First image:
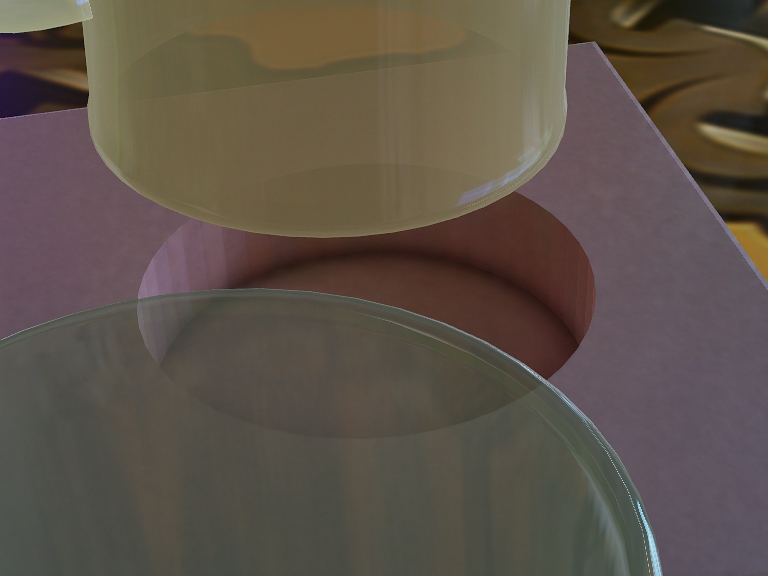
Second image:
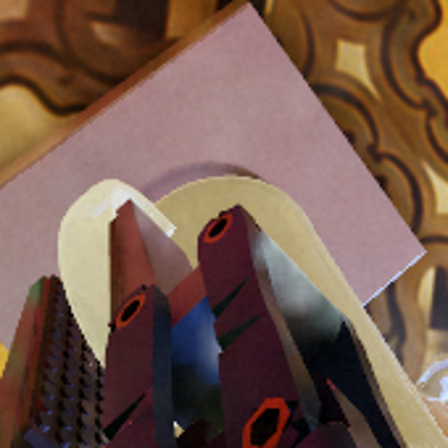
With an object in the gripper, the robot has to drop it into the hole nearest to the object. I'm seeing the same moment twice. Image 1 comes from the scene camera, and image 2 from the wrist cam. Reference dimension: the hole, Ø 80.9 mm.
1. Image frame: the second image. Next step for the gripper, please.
Tilt the object's rear end 2° towards the camera, pivoting on its leading end. Move the object 4.0 mm left and 5.5 mm away from the camera. Then slide it straight in.
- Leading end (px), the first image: (328, 106)
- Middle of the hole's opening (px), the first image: (366, 283)
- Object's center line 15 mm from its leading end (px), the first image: (327, 24)
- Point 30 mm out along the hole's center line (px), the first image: (358, 138)
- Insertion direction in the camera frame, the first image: [0.03, 0.80, 0.60]
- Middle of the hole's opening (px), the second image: (202, 255)
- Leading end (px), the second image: (220, 276)
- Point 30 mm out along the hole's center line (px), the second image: (212, 289)
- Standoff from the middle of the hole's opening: 33.5 mm
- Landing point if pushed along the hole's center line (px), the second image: (208, 240)
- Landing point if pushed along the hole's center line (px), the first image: (339, 269)
